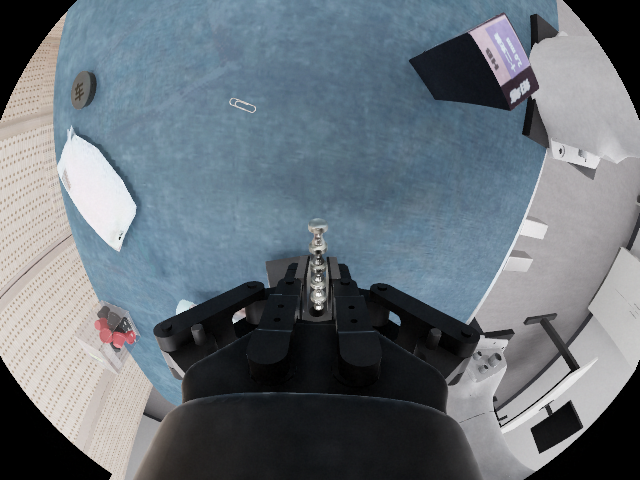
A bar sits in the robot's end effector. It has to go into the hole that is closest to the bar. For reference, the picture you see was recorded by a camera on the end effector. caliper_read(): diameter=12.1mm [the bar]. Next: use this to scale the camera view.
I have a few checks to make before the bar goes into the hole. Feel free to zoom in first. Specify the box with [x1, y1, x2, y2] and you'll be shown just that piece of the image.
[270, 270, 370, 370]
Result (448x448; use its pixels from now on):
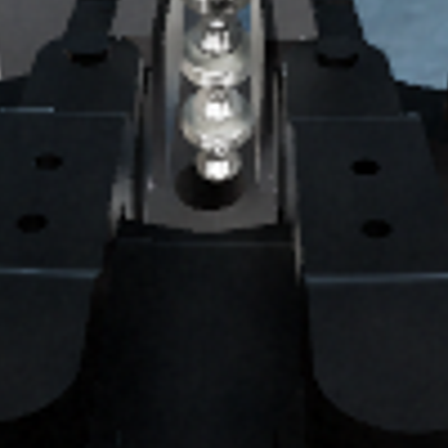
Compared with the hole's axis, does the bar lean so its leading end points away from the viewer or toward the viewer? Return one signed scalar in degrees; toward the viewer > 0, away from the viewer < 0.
-6.1
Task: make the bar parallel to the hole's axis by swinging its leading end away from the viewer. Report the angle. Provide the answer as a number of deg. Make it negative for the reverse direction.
-6.1
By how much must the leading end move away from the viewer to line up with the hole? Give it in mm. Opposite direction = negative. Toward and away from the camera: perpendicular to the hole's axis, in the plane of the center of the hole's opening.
-1.7
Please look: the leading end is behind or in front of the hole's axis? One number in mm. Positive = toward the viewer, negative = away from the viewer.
-1.7
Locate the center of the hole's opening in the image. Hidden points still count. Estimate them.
(209, 184)
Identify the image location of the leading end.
(218, 167)
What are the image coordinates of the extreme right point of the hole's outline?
(245, 184)
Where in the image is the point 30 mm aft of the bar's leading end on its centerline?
(217, 51)
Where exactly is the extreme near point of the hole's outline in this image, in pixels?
(209, 210)
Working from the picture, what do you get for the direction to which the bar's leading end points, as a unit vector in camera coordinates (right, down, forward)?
[0.00, 0.82, 0.57]
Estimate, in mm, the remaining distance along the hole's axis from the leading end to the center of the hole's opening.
2.7 mm
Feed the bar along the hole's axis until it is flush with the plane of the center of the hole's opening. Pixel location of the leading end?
(218, 178)
